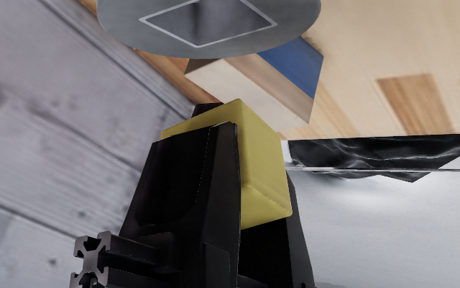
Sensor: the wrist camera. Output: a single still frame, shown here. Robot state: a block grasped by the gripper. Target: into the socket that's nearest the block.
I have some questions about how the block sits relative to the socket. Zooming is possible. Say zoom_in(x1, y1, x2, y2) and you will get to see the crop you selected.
zoom_in(110, 10, 330, 230)
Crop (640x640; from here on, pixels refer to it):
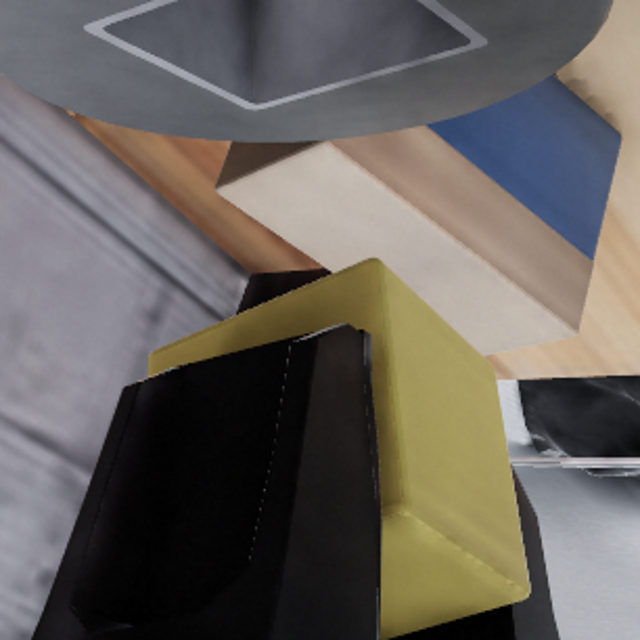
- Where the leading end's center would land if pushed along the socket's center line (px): (310, 38)
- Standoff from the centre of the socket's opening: 37.4 mm
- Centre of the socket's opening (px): (292, 35)
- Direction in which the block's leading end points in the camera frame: [-0.08, -0.86, 0.51]

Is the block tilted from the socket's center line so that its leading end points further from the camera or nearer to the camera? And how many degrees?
21.8 degrees further

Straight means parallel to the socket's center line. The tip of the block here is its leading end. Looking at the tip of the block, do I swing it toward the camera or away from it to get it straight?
Toward
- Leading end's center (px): (325, 357)

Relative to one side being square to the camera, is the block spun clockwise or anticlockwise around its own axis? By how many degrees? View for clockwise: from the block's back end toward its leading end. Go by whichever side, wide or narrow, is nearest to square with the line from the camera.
29.8 degrees anticlockwise

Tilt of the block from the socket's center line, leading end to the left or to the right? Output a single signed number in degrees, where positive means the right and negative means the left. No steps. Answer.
-1.7

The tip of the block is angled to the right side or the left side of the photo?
It is angled to the left side.

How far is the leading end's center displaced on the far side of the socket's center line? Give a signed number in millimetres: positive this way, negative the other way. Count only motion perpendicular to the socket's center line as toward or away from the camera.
0.8

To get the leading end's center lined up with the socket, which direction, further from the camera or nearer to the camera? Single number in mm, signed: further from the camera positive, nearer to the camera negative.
-0.8

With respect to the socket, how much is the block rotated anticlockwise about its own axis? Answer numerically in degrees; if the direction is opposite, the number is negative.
-1.6

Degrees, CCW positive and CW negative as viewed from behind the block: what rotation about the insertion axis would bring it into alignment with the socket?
1.6°
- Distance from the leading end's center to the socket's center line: 2.2 mm
